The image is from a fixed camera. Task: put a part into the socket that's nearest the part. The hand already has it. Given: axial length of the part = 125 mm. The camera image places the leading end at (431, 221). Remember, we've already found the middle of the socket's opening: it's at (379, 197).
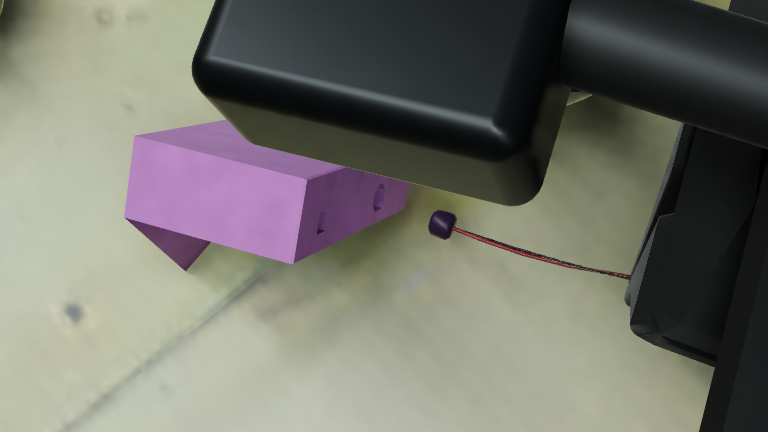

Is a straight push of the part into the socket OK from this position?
Not yet. Tilt the part's tail end 4.0° up in the image and 2.7° toward the camera, pivoting on its leading end. Move the part 2.5 mm up in the image and 1.4 mm away from the camera. Then slide it straight in.
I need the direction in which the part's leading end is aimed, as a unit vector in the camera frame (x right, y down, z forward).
[-0.92, -0.31, 0.25]
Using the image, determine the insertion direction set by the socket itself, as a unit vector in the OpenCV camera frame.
[-0.93, -0.24, 0.29]
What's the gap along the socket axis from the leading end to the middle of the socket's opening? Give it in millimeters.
13.9 mm
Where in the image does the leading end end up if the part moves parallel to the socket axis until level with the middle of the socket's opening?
(375, 206)
